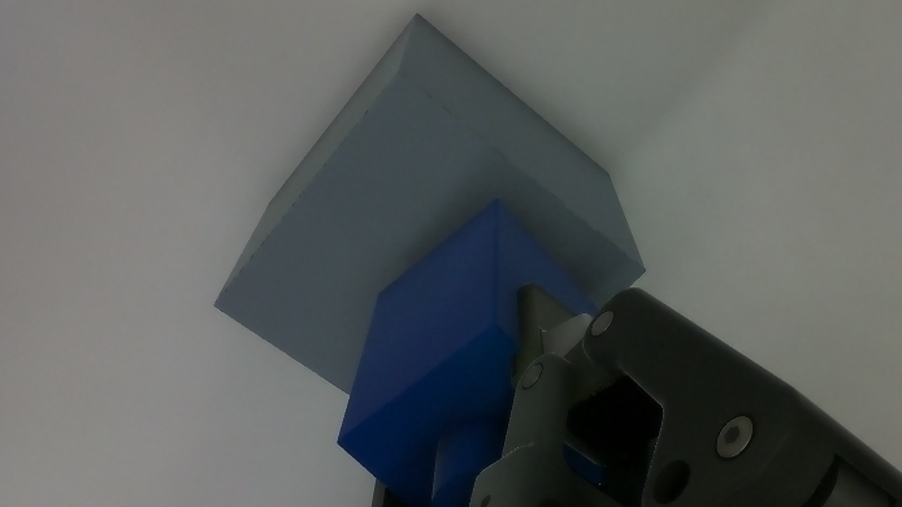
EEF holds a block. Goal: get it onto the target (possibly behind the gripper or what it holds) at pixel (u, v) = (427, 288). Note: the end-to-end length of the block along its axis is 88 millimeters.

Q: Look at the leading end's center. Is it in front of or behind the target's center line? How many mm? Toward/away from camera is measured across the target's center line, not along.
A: 1.4 mm in front
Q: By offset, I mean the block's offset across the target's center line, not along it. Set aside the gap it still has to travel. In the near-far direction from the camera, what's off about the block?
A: It's too near the camera.
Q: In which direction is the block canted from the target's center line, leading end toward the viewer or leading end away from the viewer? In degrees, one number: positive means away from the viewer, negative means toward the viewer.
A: 1
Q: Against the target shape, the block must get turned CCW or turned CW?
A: CCW
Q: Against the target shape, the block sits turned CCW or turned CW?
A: CW
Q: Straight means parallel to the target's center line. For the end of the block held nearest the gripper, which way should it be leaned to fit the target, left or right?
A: right
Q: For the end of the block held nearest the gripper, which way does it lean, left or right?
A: left
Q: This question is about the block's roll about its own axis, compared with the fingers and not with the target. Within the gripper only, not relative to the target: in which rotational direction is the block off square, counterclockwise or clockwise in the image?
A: Clockwise
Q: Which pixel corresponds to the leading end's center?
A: (488, 302)
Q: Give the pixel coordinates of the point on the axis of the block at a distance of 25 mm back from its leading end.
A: (487, 346)
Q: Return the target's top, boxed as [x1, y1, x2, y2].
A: [211, 68, 648, 463]
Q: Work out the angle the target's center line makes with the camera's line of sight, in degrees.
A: 28
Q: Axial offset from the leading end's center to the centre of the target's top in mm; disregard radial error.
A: 9.3 mm
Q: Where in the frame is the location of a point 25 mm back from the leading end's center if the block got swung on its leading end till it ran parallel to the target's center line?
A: (490, 348)
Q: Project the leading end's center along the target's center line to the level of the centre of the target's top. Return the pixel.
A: (488, 286)
